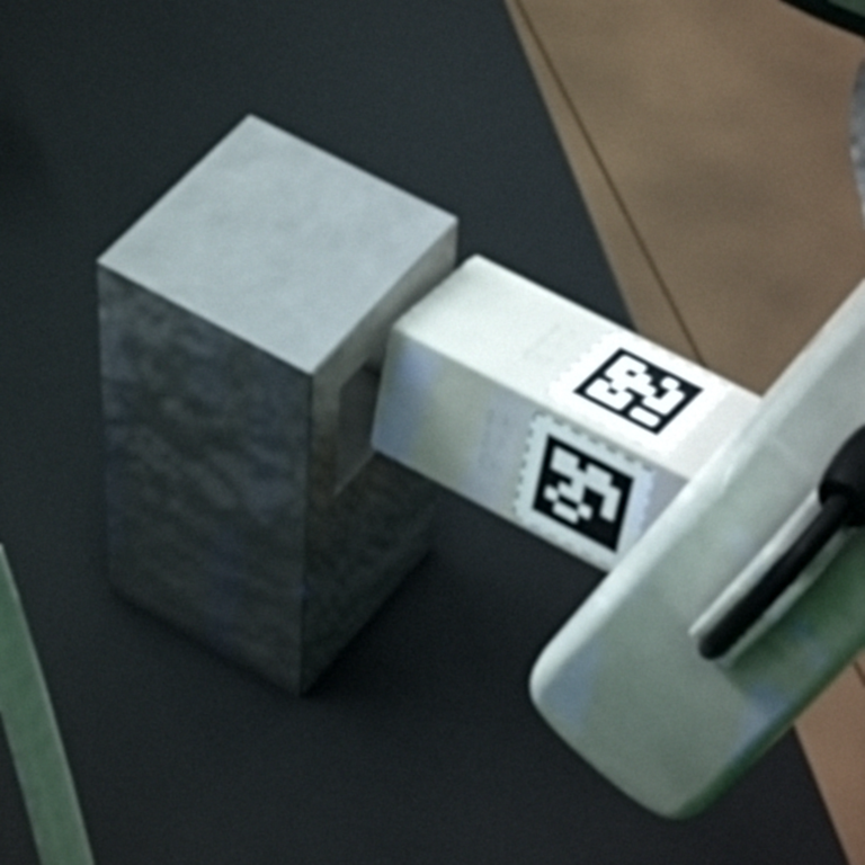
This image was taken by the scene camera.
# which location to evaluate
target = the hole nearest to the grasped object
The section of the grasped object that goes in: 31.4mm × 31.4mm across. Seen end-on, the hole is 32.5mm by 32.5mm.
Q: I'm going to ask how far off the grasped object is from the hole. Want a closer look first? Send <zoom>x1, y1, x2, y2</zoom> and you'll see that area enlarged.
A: <zoom>360, 130, 850, 620</zoom>
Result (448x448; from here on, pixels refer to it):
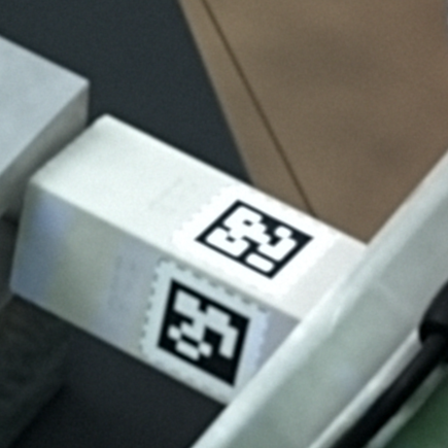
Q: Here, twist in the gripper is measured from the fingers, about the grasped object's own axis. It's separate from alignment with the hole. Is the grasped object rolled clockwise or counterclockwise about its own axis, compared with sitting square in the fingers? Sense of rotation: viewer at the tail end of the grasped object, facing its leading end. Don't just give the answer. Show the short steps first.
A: Across its leading end, its midline runs from (46, 256) to (66, 144)
Square in the fingers, that would run from (52, 250) to (59, 151)
So it's rolled about 10° clockwise
Final answer: clockwise
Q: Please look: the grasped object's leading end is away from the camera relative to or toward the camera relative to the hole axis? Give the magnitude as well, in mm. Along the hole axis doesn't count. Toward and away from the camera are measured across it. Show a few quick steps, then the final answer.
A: Leading end at (56, 201), hole at (21, 241)
Gap along the axis ≈ 1.6 mm
Pushed straight in, it lands at (50, 198)
Its miss has a component of 6.2 px away from the camera
Scale that way ≈ 1.59 px/mm
Offset = 6.2 / 1.59 = 3.9 mm
Final answer: away, 3.9 mm
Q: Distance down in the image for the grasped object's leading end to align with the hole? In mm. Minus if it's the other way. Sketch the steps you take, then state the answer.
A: Leading end at (56, 201), hole at (21, 241)
Gap along the axis ≈ 1.6 mm
Pushed straight in, it lands at (50, 198)
Its miss has a component of 51.5 px up in the image
Scale that way ≈ 4.57 px/mm
Offset = 51.5 / 4.57 = 11.3 mm
Final answer: 11.3
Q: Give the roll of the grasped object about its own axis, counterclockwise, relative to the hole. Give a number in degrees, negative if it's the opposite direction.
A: -11
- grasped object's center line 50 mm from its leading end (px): (251, 302)
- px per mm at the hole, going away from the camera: 1.6
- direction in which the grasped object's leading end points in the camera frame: [-0.83, -0.44, 0.34]
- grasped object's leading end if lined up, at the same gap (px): (26, 244)
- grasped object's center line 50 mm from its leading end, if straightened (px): (251, 302)
